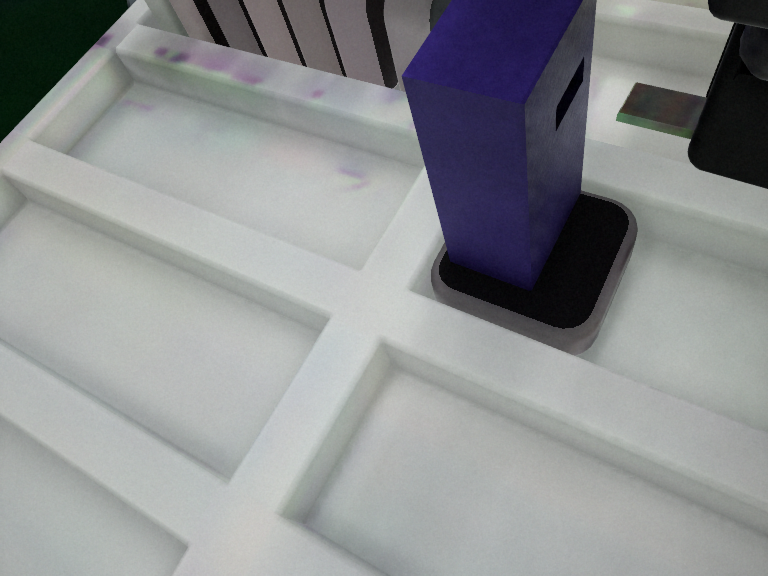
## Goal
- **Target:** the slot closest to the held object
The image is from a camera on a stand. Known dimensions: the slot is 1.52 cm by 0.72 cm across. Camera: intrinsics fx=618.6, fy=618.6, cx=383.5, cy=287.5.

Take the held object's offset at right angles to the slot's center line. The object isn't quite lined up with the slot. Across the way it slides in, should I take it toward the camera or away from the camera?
away

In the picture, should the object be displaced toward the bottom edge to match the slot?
Yes
